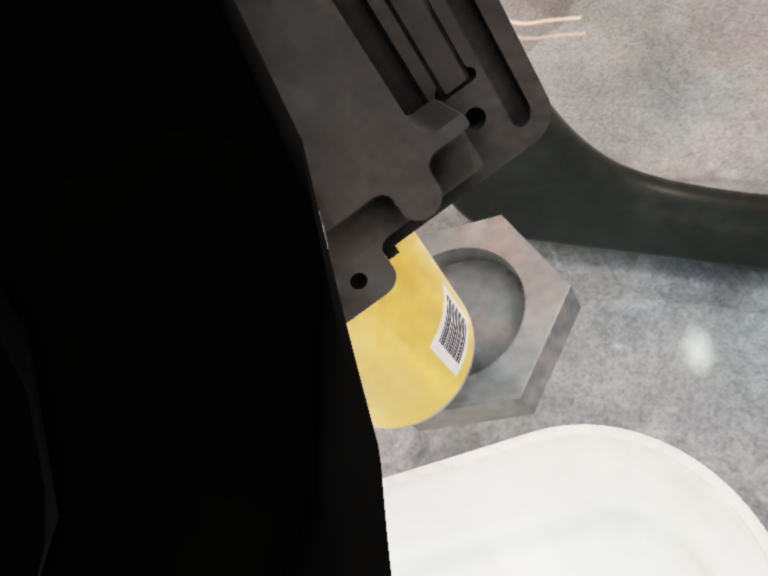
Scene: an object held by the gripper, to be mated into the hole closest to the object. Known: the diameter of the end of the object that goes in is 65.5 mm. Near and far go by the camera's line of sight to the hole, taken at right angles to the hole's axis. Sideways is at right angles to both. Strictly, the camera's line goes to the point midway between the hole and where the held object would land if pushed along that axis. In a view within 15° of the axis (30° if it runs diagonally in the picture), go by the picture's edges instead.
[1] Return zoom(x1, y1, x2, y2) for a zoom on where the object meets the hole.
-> zoom(240, 166, 650, 576)
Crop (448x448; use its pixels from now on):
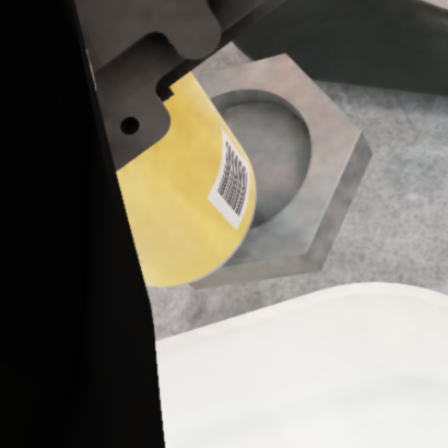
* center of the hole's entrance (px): [232, 158]
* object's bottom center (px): [171, 201]
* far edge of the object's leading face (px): [124, 146]
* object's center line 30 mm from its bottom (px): [140, 170]
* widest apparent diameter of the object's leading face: 175 px
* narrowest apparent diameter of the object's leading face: 152 px
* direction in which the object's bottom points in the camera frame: [0.37, 0.42, 0.83]
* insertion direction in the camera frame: [0.44, 0.46, 0.77]
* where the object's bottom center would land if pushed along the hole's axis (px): [201, 228]
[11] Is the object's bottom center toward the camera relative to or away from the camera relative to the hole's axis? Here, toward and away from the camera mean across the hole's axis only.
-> toward
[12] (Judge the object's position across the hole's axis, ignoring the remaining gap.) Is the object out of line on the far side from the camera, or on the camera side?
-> On the camera side, 14.7 mm.
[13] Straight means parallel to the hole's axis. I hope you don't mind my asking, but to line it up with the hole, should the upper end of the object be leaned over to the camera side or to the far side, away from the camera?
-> Far side
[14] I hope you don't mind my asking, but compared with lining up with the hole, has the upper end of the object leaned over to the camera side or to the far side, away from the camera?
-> Camera side
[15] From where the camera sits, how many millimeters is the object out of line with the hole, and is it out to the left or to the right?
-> 28.9 mm, to the left
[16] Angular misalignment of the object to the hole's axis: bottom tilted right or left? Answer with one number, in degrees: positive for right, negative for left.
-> -1
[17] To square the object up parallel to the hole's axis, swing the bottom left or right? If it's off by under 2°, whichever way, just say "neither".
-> neither
